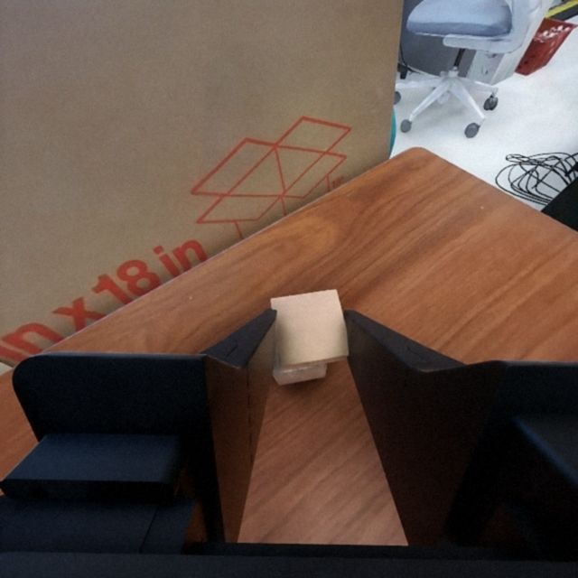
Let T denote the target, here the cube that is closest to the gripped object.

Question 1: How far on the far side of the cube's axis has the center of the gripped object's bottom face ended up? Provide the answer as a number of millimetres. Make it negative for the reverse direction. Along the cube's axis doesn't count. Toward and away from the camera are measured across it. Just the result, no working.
-3
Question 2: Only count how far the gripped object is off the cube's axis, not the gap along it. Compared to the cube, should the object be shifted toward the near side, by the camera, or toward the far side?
Toward the far side, 3 mm.
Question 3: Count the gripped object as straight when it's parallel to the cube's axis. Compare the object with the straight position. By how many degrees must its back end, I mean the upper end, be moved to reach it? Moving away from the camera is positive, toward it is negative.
+7°
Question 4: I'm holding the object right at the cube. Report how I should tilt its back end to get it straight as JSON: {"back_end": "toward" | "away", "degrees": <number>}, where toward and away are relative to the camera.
{"back_end": "away", "degrees": 7}
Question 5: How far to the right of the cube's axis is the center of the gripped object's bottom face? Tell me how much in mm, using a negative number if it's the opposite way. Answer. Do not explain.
6
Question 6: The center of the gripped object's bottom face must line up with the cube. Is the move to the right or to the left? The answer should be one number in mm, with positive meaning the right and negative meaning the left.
-6
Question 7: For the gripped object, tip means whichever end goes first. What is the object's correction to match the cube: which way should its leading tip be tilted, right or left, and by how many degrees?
Right, 4 degrees
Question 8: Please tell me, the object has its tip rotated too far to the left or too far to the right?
Too far to the left.
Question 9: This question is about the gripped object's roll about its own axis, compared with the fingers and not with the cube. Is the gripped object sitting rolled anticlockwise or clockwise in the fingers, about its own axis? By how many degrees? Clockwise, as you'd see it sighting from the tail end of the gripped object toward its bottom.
10° anticlockwise
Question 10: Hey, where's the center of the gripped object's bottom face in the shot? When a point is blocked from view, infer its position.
(307, 334)
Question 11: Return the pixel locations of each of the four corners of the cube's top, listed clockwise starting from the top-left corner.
(265, 322), (316, 313), (328, 366), (271, 375)
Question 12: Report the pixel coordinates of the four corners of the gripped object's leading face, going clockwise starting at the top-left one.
(271, 309), (330, 300), (345, 360), (280, 371)
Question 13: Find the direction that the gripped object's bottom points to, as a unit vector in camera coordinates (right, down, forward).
[-0.01, 0.39, 0.92]
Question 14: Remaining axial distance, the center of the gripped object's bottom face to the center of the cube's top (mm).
19 mm
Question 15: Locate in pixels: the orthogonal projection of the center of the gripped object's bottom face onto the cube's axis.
(293, 329)
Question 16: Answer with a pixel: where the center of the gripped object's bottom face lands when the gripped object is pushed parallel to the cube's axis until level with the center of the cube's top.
(307, 346)
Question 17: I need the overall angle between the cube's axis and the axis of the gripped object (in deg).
8
